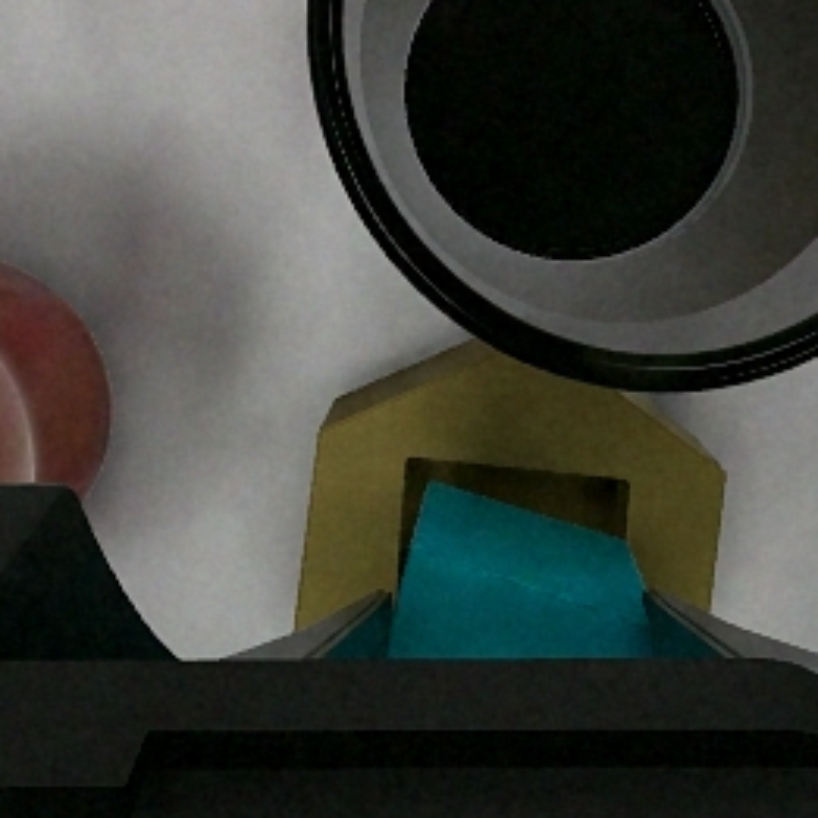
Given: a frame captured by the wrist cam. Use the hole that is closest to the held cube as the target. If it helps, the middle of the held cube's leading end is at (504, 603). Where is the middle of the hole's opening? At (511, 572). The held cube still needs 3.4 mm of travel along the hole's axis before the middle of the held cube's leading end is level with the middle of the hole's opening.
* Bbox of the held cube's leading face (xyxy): [369, 476, 637, 731]
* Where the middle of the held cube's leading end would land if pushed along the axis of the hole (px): (503, 595)
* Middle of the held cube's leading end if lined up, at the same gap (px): (512, 580)
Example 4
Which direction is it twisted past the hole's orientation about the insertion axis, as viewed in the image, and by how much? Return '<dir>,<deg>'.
clockwise,10.7
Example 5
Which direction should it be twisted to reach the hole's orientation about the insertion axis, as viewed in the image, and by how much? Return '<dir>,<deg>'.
counterclockwise,10.7
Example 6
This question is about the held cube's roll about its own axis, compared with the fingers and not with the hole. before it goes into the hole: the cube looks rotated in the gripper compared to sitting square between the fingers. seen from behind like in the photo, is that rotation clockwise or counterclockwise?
clockwise
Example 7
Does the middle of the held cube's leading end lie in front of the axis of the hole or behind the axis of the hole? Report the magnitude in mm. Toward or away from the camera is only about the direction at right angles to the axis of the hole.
5 mm behind
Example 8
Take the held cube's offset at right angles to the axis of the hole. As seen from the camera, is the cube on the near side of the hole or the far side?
far
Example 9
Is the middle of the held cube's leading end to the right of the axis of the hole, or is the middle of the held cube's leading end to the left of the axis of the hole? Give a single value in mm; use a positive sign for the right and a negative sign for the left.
-2
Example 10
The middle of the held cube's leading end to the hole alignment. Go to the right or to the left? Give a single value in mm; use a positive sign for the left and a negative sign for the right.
-2
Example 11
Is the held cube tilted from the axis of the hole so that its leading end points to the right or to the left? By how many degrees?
0.9° right
